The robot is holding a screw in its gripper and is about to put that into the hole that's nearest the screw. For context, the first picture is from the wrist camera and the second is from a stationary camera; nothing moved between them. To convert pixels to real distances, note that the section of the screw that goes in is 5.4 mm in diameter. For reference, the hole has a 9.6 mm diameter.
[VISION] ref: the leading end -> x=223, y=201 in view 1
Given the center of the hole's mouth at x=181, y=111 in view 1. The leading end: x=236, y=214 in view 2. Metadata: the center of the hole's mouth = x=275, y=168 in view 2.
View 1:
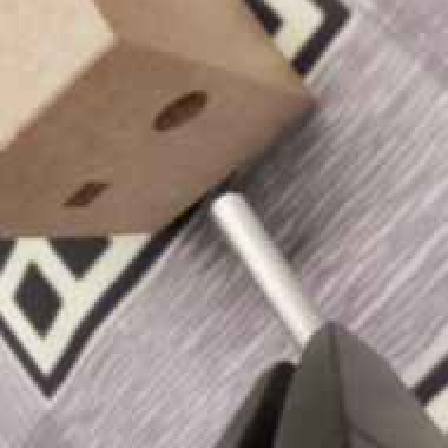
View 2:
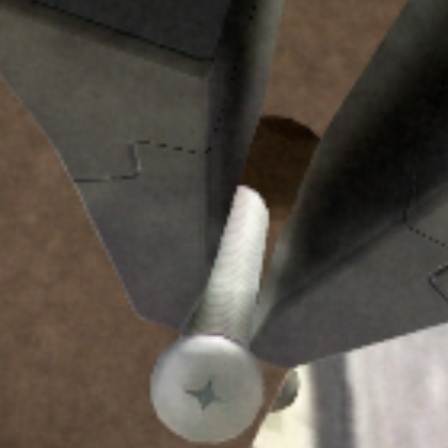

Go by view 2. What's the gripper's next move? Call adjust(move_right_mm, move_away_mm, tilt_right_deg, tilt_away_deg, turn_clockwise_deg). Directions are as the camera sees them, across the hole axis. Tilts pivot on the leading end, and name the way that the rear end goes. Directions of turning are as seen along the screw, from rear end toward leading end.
adjust(1.9, 0.9, -3, 5, 0)
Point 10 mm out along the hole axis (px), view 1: x=216, y=165
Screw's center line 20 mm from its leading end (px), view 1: x=298, y=315
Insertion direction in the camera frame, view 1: [-0.54, -0.74, 0.39]
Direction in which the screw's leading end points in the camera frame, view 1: [-0.53, -0.70, 0.49]
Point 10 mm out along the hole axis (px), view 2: x=261, y=209
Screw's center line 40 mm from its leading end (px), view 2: x=211, y=361
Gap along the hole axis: 0.015 m
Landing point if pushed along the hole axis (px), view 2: x=257, y=152
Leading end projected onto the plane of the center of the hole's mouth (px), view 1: x=169, y=119
